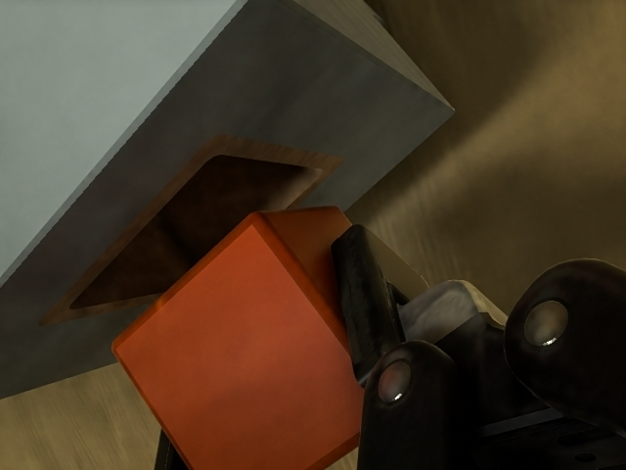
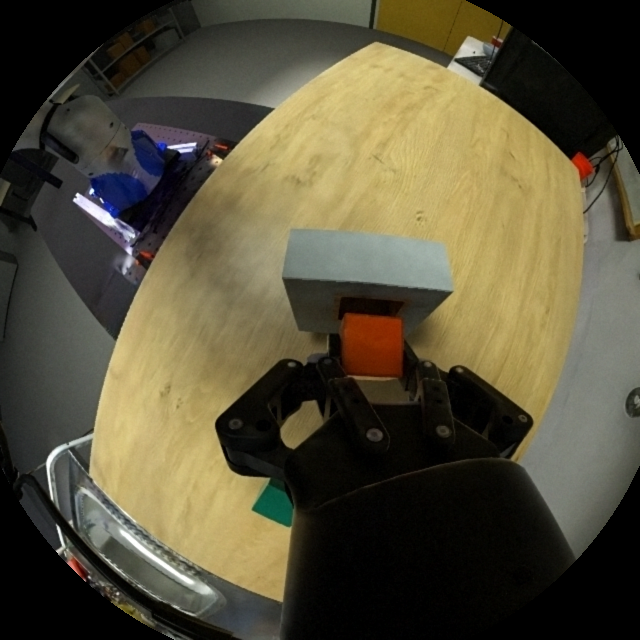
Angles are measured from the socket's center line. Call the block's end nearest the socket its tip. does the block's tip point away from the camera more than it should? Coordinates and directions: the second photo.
no
